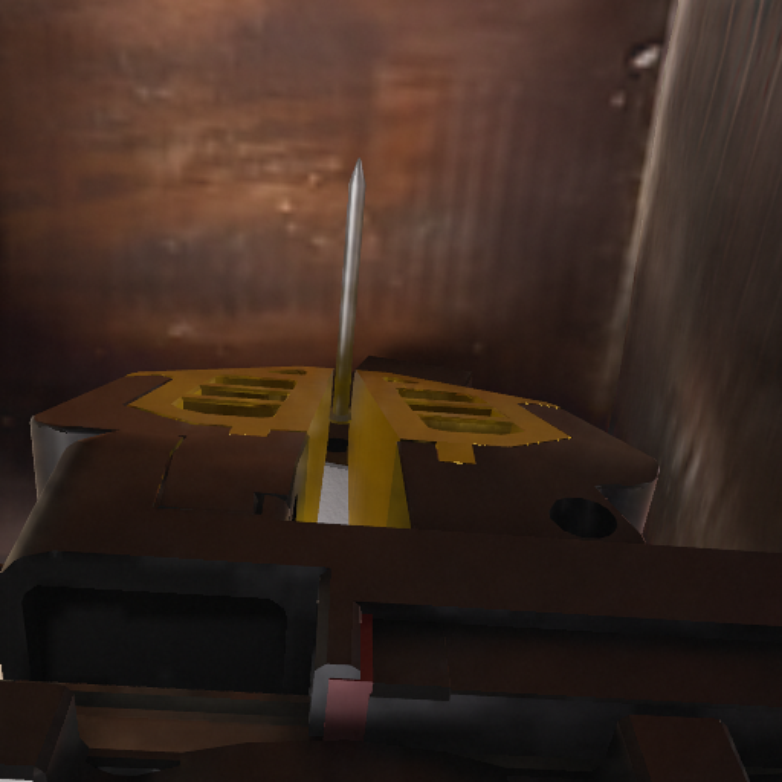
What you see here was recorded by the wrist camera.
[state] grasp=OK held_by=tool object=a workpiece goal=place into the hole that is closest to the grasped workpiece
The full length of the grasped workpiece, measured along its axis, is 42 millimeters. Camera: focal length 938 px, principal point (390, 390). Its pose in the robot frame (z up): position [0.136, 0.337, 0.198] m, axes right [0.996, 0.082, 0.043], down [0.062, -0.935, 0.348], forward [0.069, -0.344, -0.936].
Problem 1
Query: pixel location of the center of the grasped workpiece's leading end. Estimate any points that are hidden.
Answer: (340, 416)

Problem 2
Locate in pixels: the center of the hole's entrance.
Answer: (335, 444)

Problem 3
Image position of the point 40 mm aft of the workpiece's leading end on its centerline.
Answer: (358, 172)

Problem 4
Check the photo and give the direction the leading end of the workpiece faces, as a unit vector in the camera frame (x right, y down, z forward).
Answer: [-0.09, 0.89, 0.45]

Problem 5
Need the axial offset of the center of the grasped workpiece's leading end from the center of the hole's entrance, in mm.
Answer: 7.5 mm

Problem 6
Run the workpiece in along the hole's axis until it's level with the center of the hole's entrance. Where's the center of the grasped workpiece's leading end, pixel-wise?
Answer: (337, 458)

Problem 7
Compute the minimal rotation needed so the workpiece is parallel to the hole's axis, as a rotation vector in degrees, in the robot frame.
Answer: [-6, 0, 0]

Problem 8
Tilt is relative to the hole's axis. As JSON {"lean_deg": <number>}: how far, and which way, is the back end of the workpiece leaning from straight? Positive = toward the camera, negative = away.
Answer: {"lean_deg": 6}

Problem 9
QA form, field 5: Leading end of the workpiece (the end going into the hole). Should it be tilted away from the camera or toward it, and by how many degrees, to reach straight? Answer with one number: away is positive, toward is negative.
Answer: -6°

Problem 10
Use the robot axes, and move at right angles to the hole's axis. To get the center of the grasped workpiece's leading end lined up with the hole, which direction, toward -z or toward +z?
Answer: -z

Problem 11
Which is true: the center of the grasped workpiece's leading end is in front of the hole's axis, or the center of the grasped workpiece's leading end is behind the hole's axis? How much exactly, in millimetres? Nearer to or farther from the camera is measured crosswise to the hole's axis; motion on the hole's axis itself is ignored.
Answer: in front, 5.6 mm

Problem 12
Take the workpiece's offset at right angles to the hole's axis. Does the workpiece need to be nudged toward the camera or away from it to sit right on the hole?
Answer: Away from it

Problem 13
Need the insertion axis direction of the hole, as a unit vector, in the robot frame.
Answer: [0.00, -1.00, 0.00]
